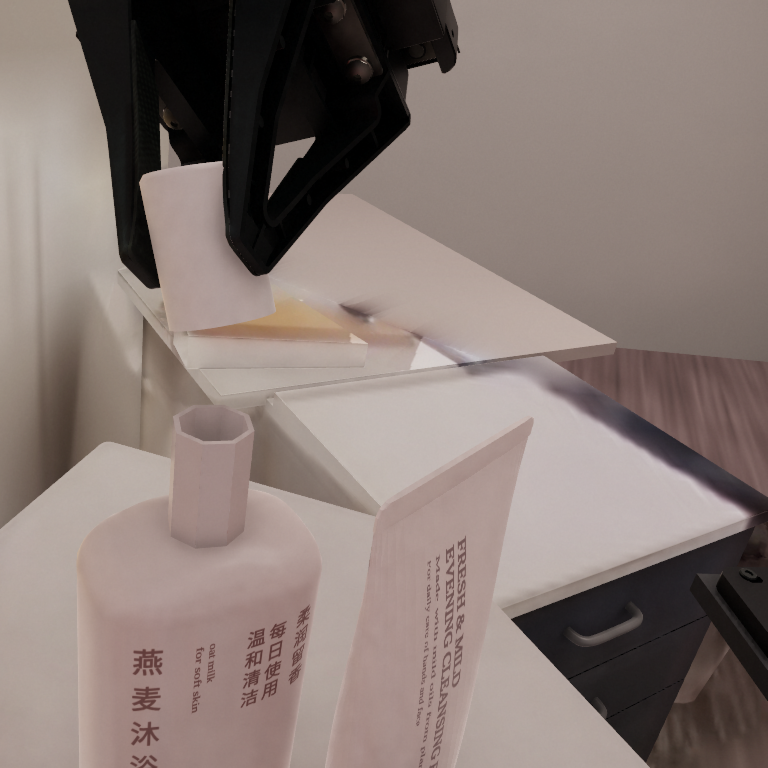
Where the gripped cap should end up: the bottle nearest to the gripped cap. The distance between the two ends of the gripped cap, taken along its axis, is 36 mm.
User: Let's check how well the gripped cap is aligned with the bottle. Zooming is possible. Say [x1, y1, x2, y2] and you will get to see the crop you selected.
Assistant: [30, 110, 450, 530]
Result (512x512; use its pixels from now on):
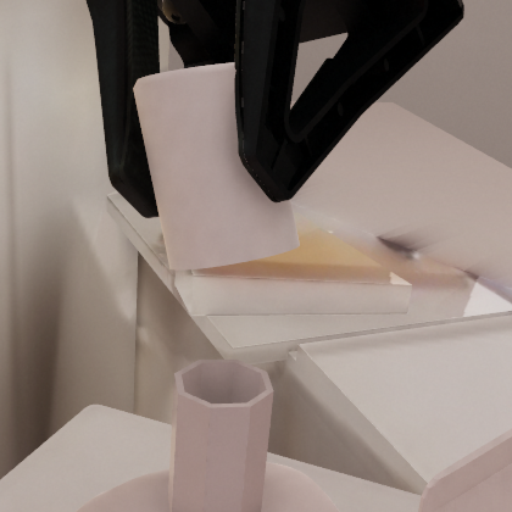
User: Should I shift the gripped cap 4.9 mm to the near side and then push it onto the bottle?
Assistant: No. Tilt the gripped cap's tail end 16° right and 17° to the near side, pivoting on its leading end. Then make that move, and guide it straight on.
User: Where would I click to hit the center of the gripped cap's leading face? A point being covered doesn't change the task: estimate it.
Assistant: (235, 256)
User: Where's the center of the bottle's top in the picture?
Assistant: (224, 382)
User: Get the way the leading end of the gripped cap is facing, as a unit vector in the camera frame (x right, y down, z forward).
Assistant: [0.15, 0.96, 0.22]
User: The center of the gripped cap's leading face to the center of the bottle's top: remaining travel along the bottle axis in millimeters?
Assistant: 26.5 mm
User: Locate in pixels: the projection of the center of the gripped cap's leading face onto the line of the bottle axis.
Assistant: (233, 265)
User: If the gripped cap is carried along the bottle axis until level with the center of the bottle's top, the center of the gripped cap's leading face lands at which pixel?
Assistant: (226, 370)
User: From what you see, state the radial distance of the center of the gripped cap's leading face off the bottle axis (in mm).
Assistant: 4.9 mm
